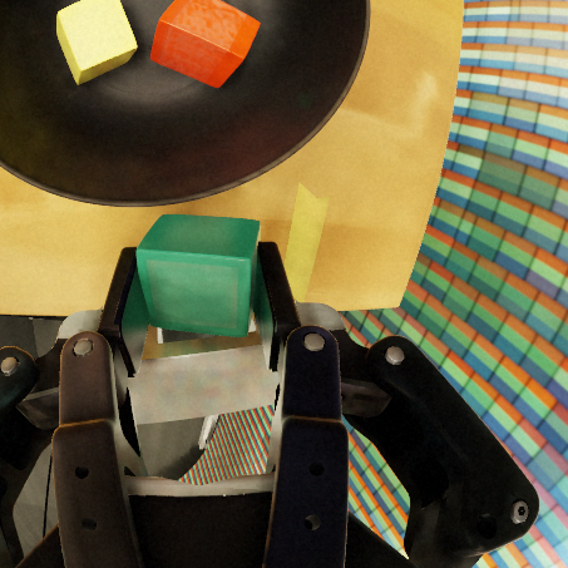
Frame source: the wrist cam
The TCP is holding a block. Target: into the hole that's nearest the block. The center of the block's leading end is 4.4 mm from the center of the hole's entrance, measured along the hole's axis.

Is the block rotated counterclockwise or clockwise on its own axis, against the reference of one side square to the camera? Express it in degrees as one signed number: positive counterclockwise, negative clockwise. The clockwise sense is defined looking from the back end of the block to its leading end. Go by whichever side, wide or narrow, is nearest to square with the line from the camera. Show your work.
Across its leading end, its midline runs from (158, 307) to (253, 317)
Square to the camera, that would run from (156, 313) to (253, 311)
So it's rolled about 11° clockwise
=> -11
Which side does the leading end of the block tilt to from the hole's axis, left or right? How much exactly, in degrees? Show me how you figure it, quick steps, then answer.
Leading end at (205, 312)
30 mm back along its center line: (203, 241)
If it were straight, that would be at (202, 234)
The difference has a component of 1.1 px right
At about 3.17 px/mm, that's 1.1 / 3.17 = 0.3 mm
Its back end leans asin(0.3 / 30) = 1° that way, so its leading end points left
=> 1 degree left
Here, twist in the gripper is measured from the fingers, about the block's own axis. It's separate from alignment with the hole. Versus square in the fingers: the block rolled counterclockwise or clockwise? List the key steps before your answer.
Across its leading end, its midline runs from (158, 307) to (253, 317)
Square in the fingers, that would run from (157, 313) to (253, 311)
So it's rolled about 10° clockwise
=> Clockwise
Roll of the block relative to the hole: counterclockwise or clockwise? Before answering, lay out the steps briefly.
Across its leading end, its midline runs from (158, 307) to (253, 317)
Matched to the hole, that would run from (156, 318) to (252, 306)
So it's rolled about 19° clockwise
=> Clockwise
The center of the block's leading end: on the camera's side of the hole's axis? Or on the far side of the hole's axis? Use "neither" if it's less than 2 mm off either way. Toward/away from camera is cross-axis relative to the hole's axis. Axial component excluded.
Camera's side
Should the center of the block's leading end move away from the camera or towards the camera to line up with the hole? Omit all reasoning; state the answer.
Away
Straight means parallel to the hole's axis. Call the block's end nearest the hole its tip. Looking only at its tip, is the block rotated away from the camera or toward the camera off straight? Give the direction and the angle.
Away from the camera, 10°
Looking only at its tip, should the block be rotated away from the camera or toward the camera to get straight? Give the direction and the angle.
Toward the camera, 10°
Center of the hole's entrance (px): (205, 317)
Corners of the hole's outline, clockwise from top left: (156, 305), (243, 295), (261, 330), (158, 343)
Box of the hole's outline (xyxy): [156, 295, 261, 343]
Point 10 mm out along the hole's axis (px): (204, 294)
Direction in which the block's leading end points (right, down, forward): [-0.04, 0.80, 0.60]
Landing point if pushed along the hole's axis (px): (205, 322)
